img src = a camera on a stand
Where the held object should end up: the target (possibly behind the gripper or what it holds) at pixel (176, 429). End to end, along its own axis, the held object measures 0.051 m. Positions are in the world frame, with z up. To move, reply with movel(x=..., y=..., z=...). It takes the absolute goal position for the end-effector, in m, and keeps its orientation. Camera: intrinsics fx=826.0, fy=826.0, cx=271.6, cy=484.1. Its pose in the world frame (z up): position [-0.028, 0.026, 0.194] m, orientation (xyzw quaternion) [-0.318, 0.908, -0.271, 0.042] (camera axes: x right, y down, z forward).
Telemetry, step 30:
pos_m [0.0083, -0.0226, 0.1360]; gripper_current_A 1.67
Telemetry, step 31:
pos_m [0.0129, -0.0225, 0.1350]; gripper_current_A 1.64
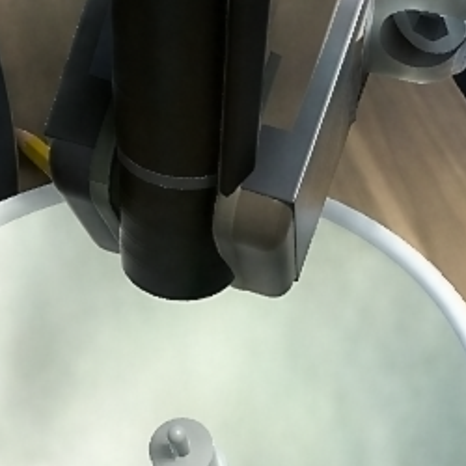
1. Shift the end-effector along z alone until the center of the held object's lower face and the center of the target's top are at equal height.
movel(x=0.0129, y=-0.0225, z=0.1086)
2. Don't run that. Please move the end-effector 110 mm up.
movel(x=0.0129, y=-0.0225, z=0.2450)
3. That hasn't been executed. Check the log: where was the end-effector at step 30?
[0.0083, -0.0226, 0.1360]
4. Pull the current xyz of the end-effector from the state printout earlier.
[0.0129, -0.0225, 0.1350]
